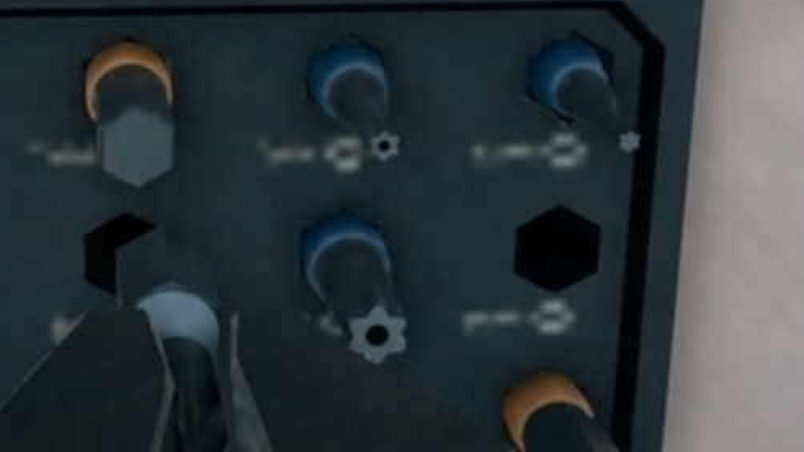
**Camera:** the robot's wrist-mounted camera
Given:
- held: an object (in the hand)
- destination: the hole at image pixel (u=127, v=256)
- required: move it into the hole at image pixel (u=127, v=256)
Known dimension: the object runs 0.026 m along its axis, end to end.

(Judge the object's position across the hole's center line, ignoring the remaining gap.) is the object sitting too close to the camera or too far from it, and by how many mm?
too close to the camera, 7 mm
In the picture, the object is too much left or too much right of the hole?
Too much right
